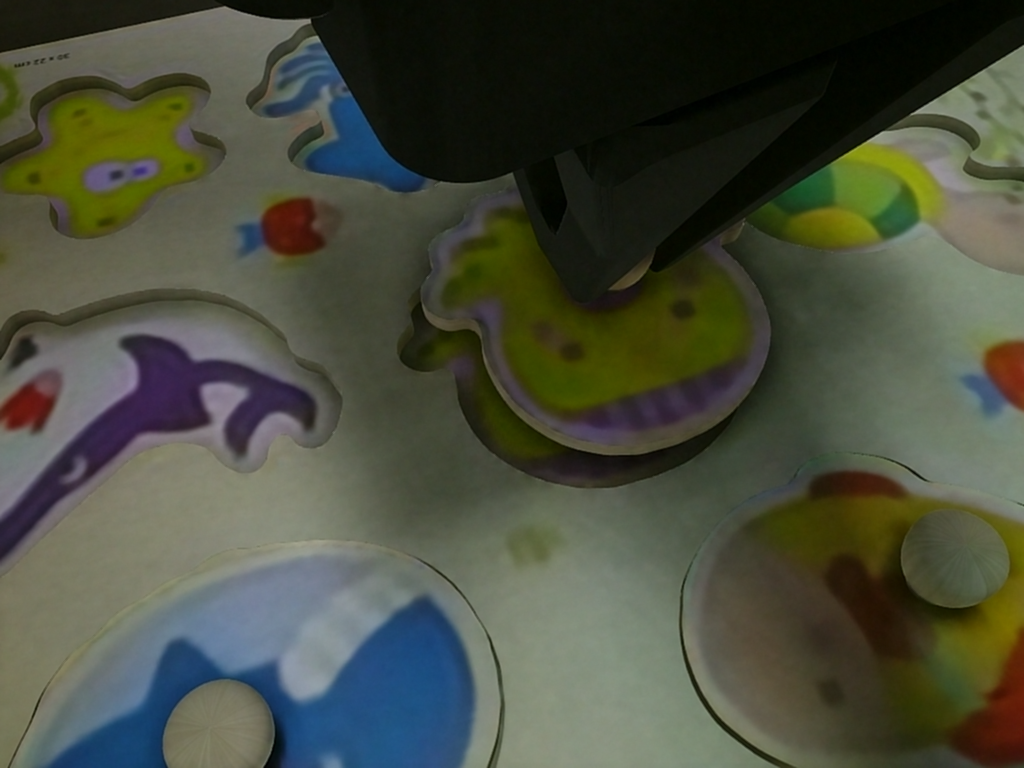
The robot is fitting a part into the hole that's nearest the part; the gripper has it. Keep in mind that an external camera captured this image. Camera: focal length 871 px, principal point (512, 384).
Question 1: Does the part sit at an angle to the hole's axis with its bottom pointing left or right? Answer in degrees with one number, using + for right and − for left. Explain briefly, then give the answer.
Bottom at (602, 291)
10 mm back along its center line: (608, 255)
If it were straight, that would be at (605, 250)
The difference has a component of 3.2 px right
At about 6.25 px/mm, that's 3.2 / 6.25 = 0.5 mm
Its upper end leans asin(0.5 / 10) = 3° that way, so its bottom points left
Answer: -3
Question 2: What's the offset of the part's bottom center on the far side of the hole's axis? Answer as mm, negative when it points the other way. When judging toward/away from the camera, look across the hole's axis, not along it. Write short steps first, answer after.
Bottom at (602, 291), hole at (576, 328)
Gap along the axis ≈ 6.0 mm
Pushed straight in, it lands at (600, 313)
Its miss has a component of 16.5 px away from the camera
Scale that way ≈ 4.49 px/mm
Offset = 16.5 / 4.49 = 3.7 mm
Answer: 3.7
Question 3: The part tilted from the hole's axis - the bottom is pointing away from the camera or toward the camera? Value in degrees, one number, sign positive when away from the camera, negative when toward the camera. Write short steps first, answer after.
If it were straight, the part would be seen about 40° from end-on
It's seen about 35° from end-on
Its upper end leans 40 - 35 = 5° toward the camera, so its bottom points away from the camera
Answer: 5
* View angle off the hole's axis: 38 degrees
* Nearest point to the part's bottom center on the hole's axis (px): (577, 306)
